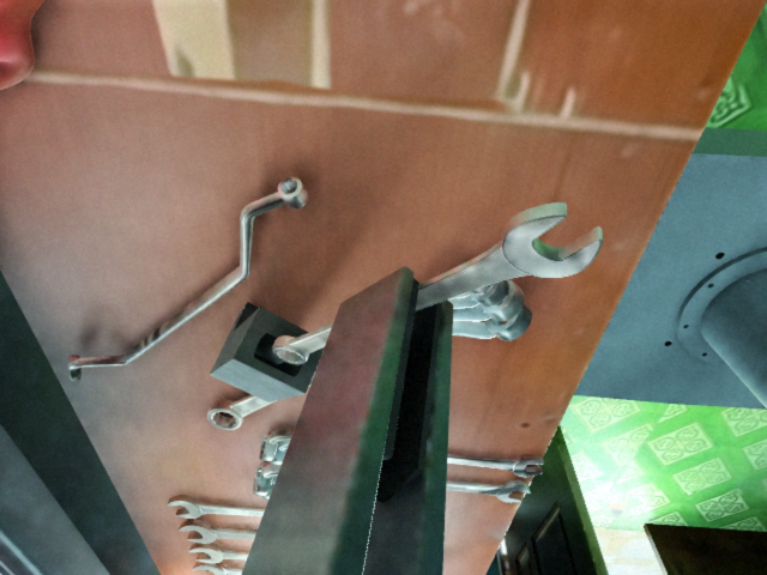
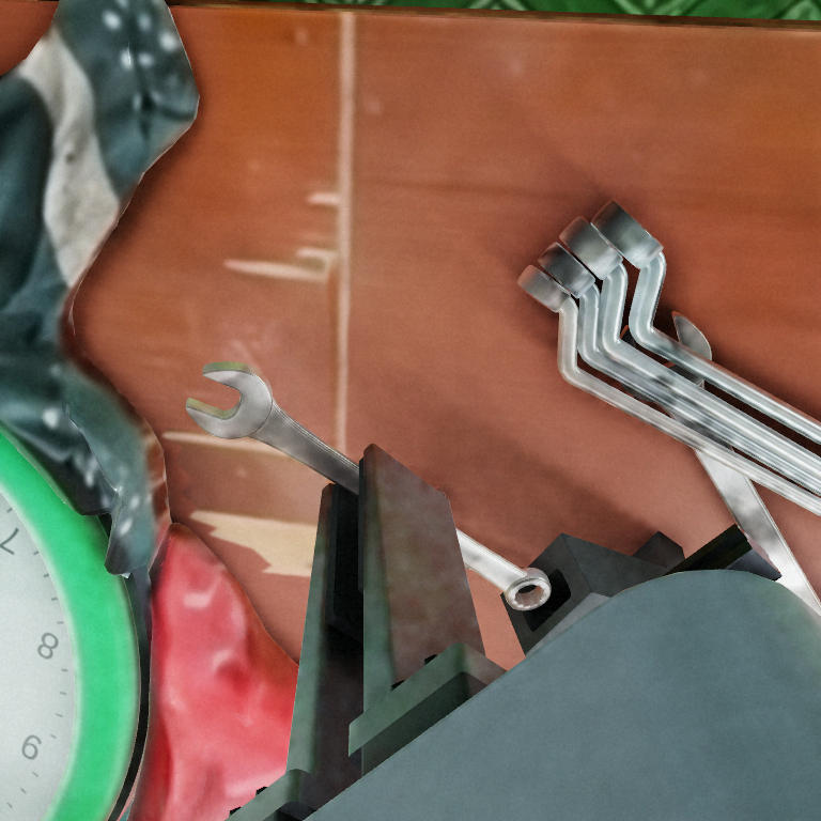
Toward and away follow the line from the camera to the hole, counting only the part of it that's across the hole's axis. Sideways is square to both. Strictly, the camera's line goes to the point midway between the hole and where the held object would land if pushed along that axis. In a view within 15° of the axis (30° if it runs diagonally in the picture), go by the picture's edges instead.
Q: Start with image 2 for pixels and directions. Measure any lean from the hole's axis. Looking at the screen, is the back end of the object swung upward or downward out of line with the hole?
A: upward
